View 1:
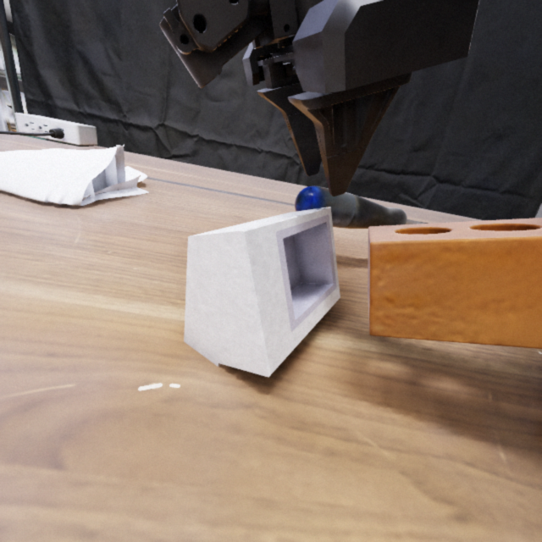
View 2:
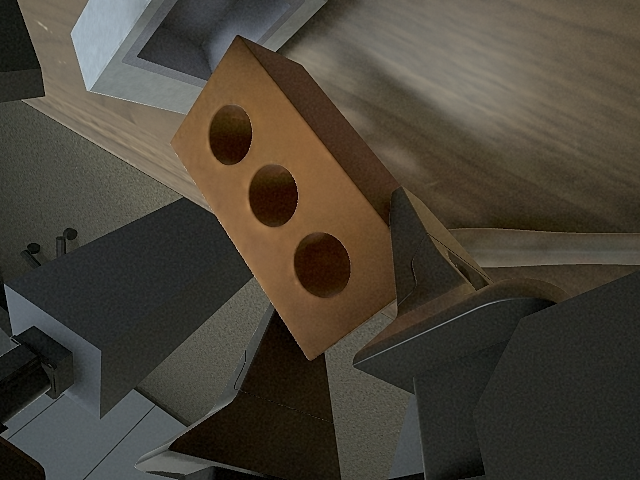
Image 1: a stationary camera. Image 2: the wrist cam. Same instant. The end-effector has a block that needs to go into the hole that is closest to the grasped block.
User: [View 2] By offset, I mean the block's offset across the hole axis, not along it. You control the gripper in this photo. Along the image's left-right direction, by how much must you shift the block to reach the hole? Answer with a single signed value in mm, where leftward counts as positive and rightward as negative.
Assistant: -1.5 mm
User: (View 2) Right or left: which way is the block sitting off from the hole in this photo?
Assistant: left
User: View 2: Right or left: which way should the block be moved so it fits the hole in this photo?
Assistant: right
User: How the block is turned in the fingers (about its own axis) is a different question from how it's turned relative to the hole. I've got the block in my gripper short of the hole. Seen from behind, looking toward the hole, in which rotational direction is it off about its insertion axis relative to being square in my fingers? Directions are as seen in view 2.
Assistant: Clockwise
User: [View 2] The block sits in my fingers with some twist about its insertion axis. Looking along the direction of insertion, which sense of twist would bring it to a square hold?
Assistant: Counterclockwise
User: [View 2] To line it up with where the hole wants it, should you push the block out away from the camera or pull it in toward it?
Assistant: Pull in
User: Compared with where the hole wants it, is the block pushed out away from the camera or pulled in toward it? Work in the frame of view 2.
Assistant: Pushed out
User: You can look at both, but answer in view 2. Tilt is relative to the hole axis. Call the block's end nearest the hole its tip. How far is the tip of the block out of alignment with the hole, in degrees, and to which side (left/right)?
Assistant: 14 degrees, left
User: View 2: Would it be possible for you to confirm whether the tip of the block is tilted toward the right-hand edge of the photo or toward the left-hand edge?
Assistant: It is tilted toward the left-hand edge.
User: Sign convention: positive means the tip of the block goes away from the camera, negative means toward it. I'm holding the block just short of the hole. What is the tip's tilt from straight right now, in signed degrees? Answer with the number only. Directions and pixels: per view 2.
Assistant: 6
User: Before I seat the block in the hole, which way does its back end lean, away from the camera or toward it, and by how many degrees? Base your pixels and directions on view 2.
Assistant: Toward the camera, by 6 degrees.
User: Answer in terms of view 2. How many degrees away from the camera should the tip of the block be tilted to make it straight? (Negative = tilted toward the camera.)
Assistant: -6°
